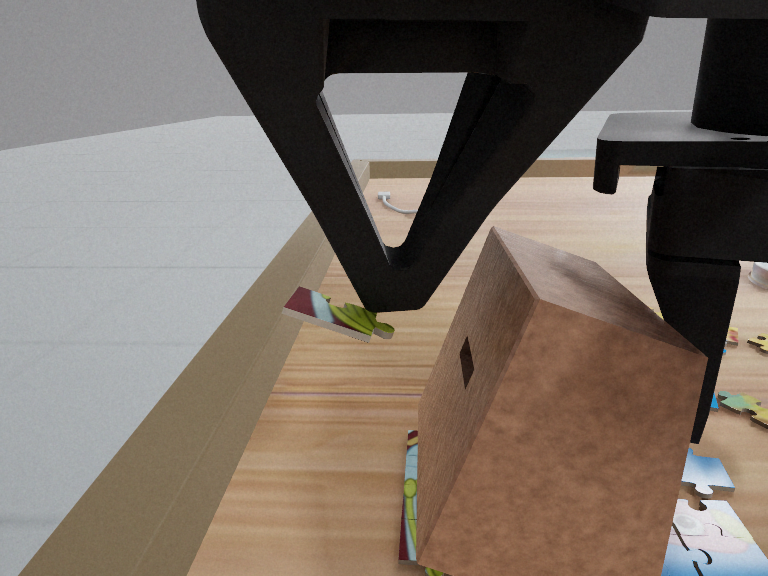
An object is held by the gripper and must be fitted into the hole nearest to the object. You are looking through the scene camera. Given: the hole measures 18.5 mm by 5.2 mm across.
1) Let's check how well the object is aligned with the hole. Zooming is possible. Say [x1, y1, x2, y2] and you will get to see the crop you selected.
[210, 150, 490, 430]
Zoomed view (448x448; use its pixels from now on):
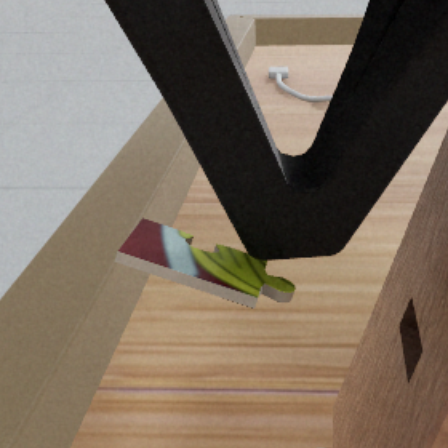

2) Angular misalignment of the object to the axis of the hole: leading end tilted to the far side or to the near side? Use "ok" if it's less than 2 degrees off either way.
ok

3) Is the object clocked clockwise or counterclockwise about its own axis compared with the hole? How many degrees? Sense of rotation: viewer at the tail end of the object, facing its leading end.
0 degrees

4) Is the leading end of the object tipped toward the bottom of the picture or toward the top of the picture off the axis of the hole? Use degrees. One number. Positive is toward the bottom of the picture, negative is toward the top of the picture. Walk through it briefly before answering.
Leading end at (293, 293)
20 mm back along its center line: (162, 249)
If it were straight, that would be at (162, 249)
The difference has a component of 0.9 px toward the bottom of the picture
At about 6.95 px/mm, that's 0.9 / 6.95 = 0.1 mm
Its tail end leans asin(0.1 / 20) = 0° that way
Answer: 0

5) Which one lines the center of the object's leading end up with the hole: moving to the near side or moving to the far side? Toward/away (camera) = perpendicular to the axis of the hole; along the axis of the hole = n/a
Near side

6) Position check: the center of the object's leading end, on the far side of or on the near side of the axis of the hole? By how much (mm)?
Far side, 4.7 mm

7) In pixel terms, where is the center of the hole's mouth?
(410, 337)

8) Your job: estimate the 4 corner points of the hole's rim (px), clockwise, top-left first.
(411, 295), (422, 350), (408, 384), (399, 325)

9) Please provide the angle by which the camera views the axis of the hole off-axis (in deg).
77 degrees

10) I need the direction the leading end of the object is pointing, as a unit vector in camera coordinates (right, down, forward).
[0.95, 0.32, 0.03]

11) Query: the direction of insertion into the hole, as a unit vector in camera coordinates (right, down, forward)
[0.94, 0.33, 0.04]

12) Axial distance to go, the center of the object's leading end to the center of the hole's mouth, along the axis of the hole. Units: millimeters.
17.1 mm

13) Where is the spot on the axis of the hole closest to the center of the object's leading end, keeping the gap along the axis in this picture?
(295, 297)

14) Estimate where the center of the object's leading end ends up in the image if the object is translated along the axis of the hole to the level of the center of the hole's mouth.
(404, 331)

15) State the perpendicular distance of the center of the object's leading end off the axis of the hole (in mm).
4.7 mm
